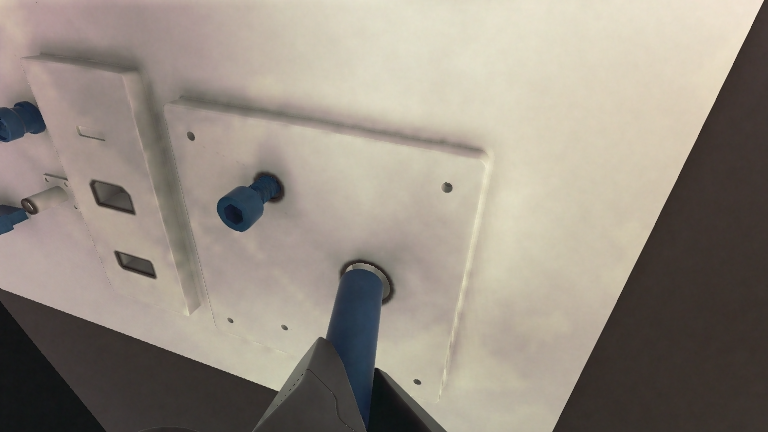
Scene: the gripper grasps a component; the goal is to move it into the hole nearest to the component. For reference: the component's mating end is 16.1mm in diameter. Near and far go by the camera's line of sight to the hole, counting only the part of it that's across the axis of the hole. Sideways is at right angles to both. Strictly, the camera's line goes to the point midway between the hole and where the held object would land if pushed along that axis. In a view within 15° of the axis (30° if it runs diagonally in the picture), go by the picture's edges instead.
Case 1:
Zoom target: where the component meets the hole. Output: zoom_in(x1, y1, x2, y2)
zoom_in(230, 230, 420, 420)
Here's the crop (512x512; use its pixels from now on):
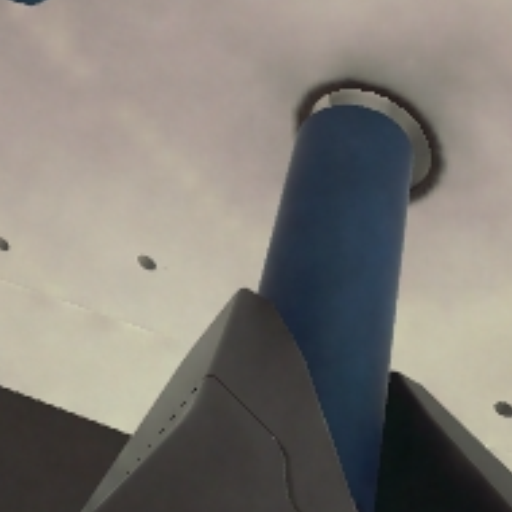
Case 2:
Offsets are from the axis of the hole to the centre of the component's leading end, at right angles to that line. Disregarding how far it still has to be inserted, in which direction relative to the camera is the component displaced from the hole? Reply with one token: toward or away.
toward
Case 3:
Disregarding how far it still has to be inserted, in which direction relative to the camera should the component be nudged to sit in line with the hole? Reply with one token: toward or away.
away
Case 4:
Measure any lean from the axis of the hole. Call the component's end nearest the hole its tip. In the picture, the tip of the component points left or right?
left
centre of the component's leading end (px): (354, 148)
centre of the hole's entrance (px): (367, 145)
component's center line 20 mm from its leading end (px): (332, 271)
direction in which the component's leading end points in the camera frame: [0.08, -0.56, 0.83]
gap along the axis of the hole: 6.1 mm
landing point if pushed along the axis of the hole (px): (371, 119)
